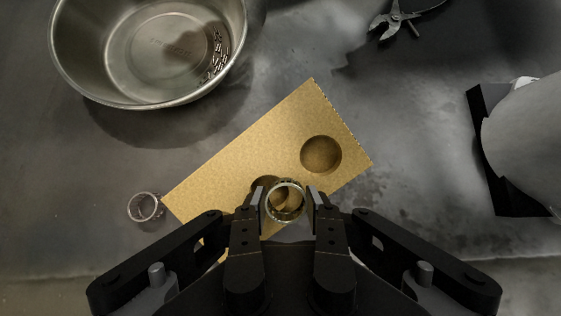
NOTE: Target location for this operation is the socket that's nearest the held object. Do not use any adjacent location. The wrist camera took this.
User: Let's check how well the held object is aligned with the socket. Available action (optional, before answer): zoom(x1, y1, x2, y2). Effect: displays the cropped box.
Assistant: zoom(210, 140, 350, 280)
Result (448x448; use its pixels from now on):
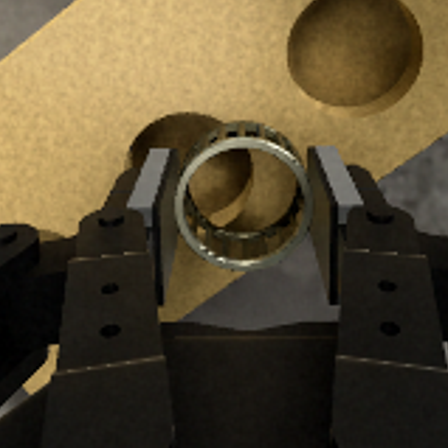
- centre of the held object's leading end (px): (242, 181)
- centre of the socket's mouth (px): (188, 174)
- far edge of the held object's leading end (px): (236, 239)
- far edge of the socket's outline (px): (183, 234)
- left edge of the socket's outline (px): (123, 168)
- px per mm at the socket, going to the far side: 3.5
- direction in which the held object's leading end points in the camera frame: [0.02, -0.14, 0.99]
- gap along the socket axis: 1.8 mm
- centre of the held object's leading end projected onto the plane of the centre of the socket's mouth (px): (242, 178)
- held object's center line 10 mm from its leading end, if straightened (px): (243, 196)
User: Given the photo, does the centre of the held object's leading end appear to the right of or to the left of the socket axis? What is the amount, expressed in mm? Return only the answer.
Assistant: right, 14.7 mm
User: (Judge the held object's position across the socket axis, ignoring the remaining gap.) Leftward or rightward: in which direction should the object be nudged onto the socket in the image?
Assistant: Leftward
